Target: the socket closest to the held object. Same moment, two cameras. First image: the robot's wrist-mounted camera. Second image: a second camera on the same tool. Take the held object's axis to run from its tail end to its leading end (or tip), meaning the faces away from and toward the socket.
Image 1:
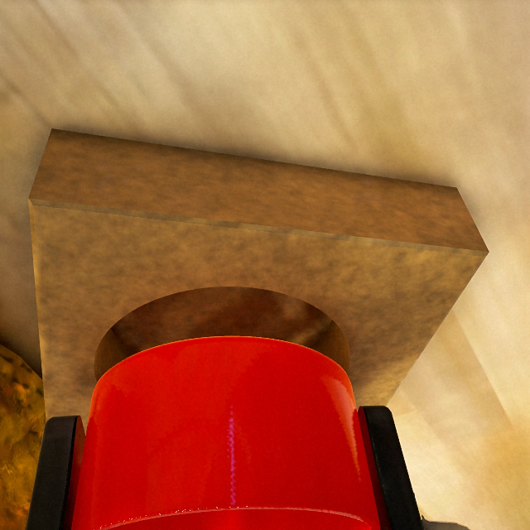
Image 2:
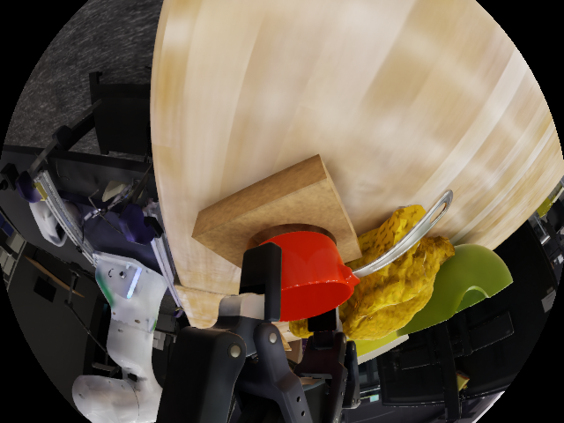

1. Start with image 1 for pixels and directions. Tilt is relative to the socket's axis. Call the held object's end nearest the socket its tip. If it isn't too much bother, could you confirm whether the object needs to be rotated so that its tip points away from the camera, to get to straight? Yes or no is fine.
Yes
